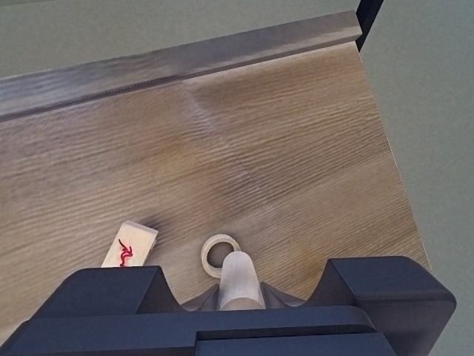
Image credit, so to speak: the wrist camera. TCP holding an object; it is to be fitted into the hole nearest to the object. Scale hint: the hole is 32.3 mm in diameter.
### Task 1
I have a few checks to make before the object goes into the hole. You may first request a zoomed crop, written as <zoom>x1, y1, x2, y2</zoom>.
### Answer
<zoom>160, 170, 310, 320</zoom>
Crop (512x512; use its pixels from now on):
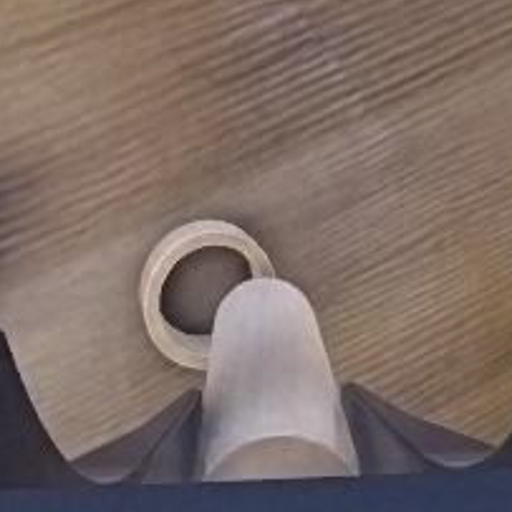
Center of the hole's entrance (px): (212, 299)
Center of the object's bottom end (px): (265, 330)
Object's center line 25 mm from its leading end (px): (267, 365)
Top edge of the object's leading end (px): (265, 277)
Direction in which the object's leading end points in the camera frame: [-0.02, 0.08, 1.00]
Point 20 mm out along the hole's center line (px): (225, 323)
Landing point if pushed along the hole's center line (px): (251, 311)
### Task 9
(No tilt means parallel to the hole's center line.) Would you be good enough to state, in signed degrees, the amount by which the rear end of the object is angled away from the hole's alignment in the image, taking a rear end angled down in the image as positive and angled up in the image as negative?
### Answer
-2°
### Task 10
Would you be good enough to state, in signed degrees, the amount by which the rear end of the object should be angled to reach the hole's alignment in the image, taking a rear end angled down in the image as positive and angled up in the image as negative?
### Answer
+2°
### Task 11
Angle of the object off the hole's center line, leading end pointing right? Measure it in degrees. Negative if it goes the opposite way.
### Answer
14
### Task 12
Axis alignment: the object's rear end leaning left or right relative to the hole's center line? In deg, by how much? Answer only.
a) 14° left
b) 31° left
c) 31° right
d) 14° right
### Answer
a
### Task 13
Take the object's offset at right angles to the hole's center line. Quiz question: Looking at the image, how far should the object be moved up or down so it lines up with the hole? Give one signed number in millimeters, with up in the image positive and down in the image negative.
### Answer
+4.6 mm
